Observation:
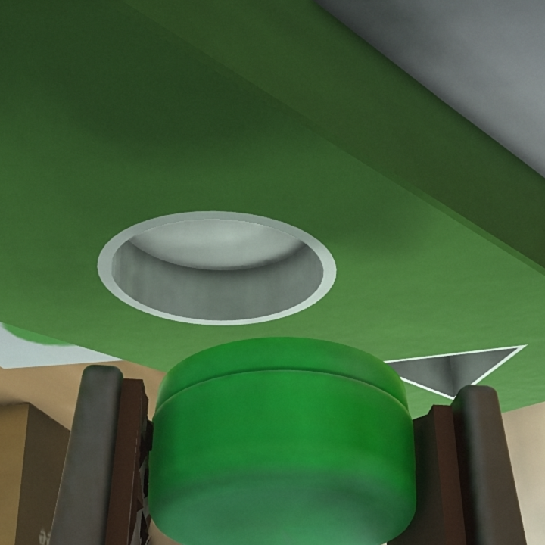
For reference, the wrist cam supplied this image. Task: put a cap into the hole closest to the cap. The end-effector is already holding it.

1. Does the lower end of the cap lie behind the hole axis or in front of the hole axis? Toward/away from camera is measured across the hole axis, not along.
In front
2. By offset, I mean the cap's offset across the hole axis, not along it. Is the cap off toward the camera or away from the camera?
toward the camera
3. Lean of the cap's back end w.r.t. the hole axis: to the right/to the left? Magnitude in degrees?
Left, 0.7°
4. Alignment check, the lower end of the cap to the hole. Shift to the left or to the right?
Left
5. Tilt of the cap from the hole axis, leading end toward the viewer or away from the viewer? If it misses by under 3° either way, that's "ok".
Away
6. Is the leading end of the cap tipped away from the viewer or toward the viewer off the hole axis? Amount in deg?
Away, 8.3°
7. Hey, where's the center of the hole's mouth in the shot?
(217, 275)
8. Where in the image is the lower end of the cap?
(281, 402)
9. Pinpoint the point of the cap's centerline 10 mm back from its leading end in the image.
(281, 481)
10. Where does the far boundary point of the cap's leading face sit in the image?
(277, 453)
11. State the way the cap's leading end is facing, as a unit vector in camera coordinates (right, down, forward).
[0.00, -0.88, 0.48]
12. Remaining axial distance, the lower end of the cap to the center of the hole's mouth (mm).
25 mm
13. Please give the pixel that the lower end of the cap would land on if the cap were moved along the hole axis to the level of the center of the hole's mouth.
(279, 216)
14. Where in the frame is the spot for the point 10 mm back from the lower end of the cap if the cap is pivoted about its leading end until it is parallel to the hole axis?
(282, 485)
